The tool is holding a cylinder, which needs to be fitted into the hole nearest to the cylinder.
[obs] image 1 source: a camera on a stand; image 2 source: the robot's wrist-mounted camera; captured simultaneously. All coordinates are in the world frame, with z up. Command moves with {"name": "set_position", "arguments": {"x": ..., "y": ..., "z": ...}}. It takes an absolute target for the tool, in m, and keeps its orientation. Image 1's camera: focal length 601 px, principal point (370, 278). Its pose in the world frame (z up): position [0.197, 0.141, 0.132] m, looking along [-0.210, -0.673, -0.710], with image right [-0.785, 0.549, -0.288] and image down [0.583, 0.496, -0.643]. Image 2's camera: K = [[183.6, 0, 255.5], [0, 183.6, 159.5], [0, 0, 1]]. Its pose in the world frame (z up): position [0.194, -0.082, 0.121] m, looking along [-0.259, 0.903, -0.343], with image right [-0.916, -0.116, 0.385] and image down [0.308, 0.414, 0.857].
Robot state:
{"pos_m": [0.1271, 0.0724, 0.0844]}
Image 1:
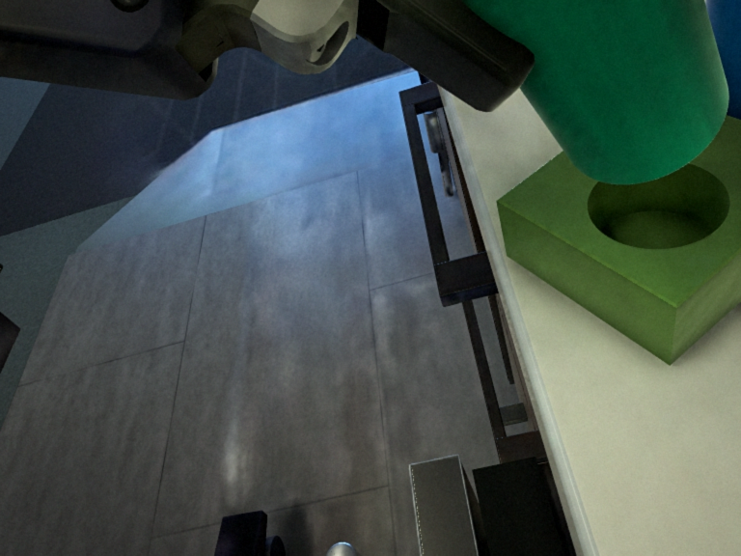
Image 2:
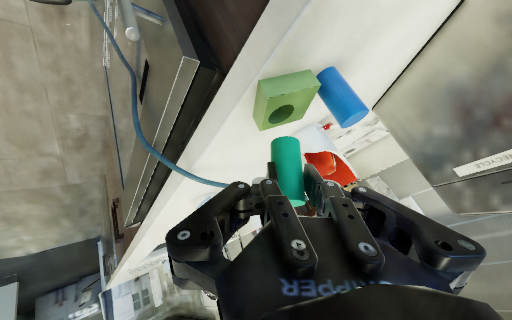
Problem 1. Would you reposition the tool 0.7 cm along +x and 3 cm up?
{"name": "set_position", "arguments": {"x": 0.1341, "y": 0.0724, "z": 0.1144}}
